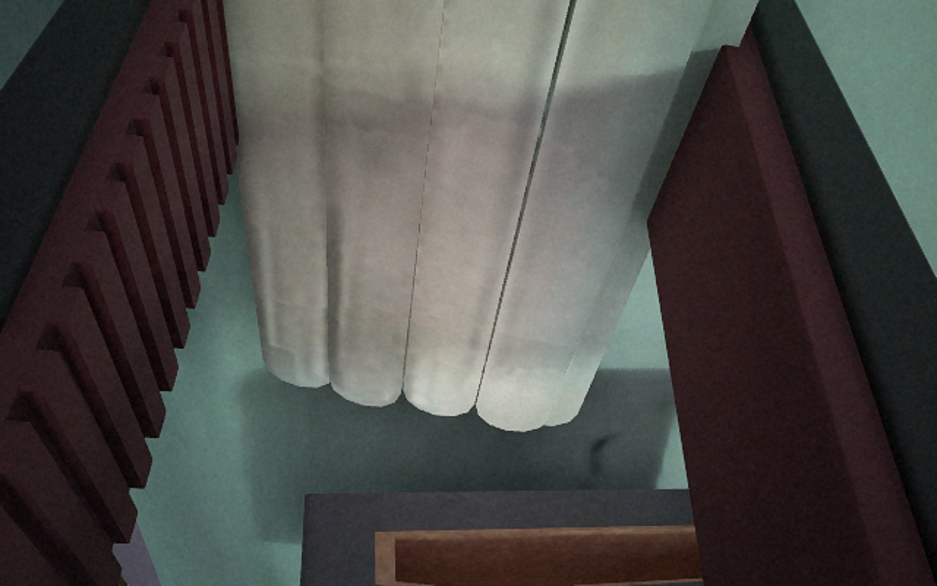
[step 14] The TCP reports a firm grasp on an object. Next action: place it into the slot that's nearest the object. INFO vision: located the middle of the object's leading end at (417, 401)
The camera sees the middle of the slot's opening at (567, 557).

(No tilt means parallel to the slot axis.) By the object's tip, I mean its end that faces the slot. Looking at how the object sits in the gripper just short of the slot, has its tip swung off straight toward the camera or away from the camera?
Its tip has swung 2.6° away from the camera.
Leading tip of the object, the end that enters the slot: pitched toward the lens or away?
Away
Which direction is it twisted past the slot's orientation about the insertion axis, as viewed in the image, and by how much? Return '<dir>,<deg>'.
clockwise,13.5
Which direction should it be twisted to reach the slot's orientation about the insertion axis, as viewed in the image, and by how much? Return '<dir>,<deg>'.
counterclockwise,13.5
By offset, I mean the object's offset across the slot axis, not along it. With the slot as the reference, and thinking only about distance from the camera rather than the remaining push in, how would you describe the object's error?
Further from the camera than the target
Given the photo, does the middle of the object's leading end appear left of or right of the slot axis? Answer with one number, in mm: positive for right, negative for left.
-26.5
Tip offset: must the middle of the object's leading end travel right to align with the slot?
Yes
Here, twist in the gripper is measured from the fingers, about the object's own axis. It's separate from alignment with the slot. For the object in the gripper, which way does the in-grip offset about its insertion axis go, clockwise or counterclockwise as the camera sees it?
clockwise
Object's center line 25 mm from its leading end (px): (432, 292)
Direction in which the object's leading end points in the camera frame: [-0.12, 0.63, 0.77]
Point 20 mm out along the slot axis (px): (605, 486)
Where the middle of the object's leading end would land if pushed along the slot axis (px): (413, 424)
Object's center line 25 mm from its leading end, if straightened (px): (434, 285)
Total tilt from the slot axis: 2.6 degrees
